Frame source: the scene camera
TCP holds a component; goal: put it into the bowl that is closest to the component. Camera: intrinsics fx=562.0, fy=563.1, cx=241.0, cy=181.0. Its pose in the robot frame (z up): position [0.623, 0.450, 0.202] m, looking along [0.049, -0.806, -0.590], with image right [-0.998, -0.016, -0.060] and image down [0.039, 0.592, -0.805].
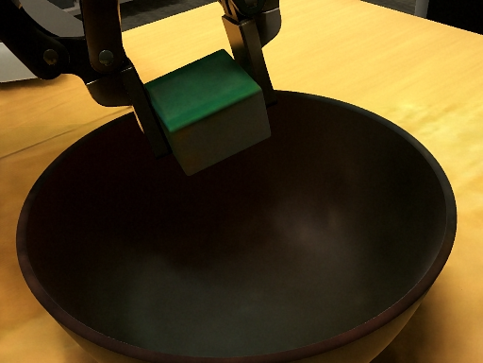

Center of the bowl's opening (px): (234, 185)
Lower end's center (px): (213, 133)
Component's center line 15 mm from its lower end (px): (204, 106)
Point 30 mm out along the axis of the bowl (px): (228, 119)
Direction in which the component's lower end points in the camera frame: [0.20, 0.67, 0.72]
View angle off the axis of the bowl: 54°
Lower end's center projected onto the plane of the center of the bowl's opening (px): (214, 146)
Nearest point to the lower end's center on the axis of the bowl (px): (232, 171)
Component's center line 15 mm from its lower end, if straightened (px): (209, 102)

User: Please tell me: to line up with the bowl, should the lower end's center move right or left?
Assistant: Right

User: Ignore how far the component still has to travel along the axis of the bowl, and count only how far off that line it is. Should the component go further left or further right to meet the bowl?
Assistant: right

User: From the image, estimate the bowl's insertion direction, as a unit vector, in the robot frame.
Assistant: [0.00, 0.00, -1.00]

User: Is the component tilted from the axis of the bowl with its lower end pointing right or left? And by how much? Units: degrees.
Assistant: 9° right

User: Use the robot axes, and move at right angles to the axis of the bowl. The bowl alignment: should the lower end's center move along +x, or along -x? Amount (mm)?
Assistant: 9 mm -x

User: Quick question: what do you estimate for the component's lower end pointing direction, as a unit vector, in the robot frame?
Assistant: [-0.14, -0.18, -0.97]

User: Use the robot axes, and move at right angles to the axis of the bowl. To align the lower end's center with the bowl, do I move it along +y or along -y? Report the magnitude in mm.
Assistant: 29 mm +y

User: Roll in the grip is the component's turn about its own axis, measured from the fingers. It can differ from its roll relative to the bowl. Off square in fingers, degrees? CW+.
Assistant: -2°

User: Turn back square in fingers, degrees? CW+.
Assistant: +2°

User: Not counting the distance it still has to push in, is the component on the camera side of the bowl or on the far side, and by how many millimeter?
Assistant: On the far side, 30 mm.

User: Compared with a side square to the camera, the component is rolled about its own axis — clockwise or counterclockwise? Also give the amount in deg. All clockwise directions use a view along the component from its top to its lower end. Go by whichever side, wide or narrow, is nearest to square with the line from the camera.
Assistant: 12° counterclockwise

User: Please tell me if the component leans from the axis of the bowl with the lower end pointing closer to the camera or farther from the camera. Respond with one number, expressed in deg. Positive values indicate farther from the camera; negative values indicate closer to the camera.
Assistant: +10

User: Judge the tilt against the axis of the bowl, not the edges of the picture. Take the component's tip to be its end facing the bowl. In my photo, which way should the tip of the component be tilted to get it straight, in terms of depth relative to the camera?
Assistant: Toward the camera
